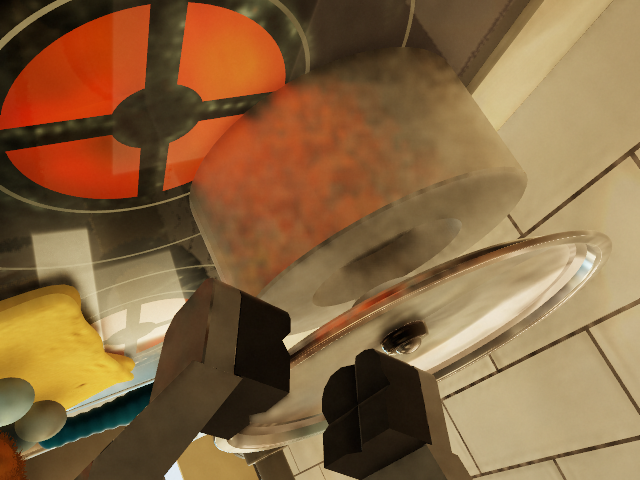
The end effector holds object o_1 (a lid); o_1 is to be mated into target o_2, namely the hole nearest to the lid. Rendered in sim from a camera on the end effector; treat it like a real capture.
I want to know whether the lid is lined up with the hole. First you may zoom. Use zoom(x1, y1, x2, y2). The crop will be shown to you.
zoom(260, 90, 640, 470)
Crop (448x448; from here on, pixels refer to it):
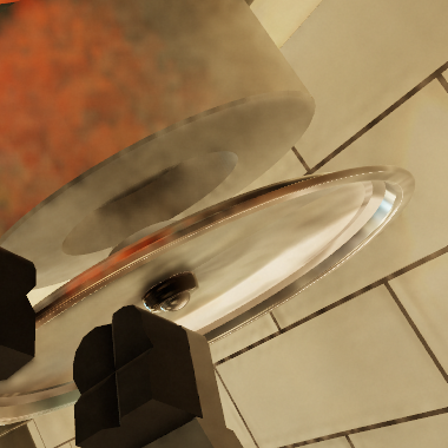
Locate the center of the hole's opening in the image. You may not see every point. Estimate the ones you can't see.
(150, 206)
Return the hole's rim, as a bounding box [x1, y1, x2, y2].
[61, 151, 237, 255]
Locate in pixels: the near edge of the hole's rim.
(138, 182)
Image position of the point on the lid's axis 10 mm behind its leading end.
(167, 286)
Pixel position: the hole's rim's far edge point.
(158, 225)
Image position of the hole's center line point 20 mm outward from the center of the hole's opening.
(197, 292)
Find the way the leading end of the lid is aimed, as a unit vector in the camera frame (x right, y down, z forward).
[-0.40, -0.80, 0.44]
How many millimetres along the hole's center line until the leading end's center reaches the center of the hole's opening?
7 mm
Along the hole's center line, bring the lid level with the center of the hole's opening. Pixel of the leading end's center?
(129, 214)
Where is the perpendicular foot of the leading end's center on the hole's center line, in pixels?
(165, 234)
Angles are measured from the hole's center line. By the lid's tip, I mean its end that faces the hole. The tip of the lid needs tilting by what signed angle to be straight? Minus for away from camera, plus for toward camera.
+7°
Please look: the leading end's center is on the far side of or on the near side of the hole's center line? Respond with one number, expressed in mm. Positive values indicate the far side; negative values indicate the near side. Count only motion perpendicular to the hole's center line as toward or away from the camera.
-2
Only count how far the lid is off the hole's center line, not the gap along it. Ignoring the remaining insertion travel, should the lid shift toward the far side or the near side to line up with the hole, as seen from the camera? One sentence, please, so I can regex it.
It should shift toward the far side.
